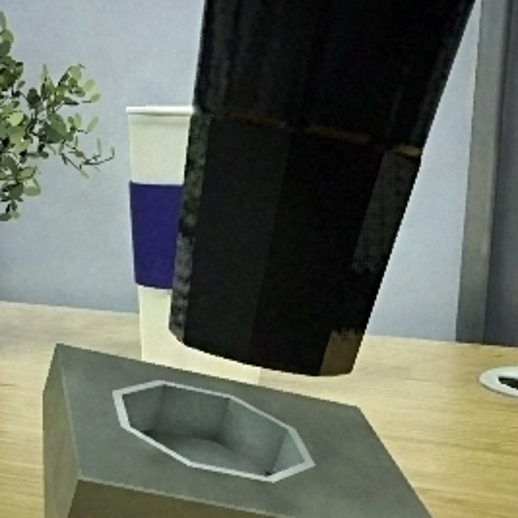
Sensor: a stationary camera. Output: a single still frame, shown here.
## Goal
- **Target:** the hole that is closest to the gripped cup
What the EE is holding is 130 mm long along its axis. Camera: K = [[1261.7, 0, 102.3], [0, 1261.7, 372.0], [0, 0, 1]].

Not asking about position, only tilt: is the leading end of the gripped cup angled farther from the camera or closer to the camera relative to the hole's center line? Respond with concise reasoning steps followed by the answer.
If it were straight, the gripped cup would be seen about 72° from end-on
It's seen about 82° from end-on
Its back end leans 82 - 72 = 10° farther from the camera, so its leading end points closer to the camera
Final answer: Closer

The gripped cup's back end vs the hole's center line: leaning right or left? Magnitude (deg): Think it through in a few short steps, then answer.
Leading end at [257, 354]
50 mm back along its center line: [296, 183]
If it were straight, that would be at [312, 191]
The difference has a component of 16.7 px left
At about 3.6 px/mm, that's 16.7 / 3.6 = 4.6 mm
Its back end leans asin(4.6 / 50) = 5° that way, so its leading end points right
Final answer: 5° left
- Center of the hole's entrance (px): [212, 427]
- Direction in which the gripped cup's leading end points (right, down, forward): [-0.20, 0.96, 0.18]
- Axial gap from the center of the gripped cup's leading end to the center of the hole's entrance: 25.5 mm
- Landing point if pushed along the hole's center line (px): [231, 431]
